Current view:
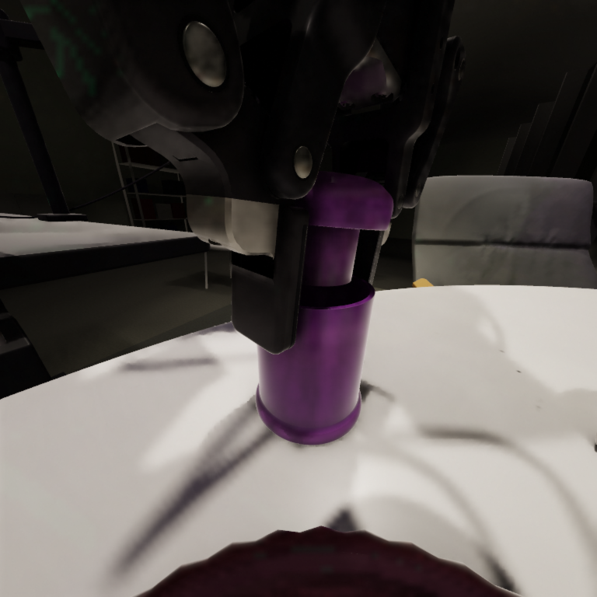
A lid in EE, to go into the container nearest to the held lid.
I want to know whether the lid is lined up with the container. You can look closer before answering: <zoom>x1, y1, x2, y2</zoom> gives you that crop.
<zoom>190, 160, 440, 410</zoom>
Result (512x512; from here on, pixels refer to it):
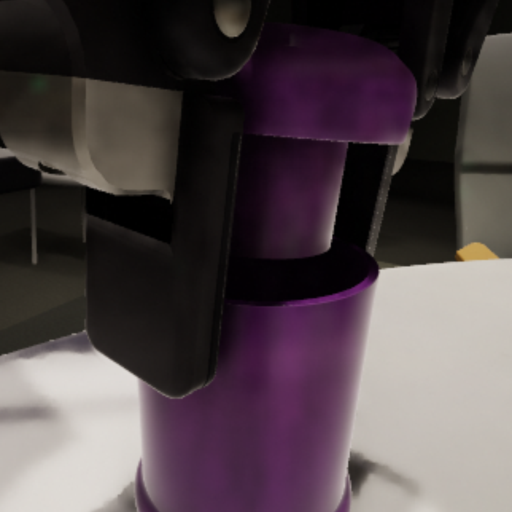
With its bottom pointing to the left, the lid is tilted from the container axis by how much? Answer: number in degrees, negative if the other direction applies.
4
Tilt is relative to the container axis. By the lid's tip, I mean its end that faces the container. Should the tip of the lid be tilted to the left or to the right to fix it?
The tip should be tilted to the right.
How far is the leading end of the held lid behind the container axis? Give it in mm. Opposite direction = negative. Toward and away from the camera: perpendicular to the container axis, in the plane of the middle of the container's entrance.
2.0
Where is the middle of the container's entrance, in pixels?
(252, 254)
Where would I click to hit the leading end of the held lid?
(247, 233)
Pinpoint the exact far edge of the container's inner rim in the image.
(253, 225)
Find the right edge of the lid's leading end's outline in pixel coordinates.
(329, 241)
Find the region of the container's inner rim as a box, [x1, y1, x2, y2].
[139, 225, 368, 300]
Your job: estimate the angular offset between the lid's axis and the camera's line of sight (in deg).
76
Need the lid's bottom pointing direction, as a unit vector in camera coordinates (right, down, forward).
[-0.08, 0.93, 0.35]
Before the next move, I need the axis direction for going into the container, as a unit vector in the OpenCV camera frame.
[-0.02, 0.92, 0.38]
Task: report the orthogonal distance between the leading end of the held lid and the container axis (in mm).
2.3
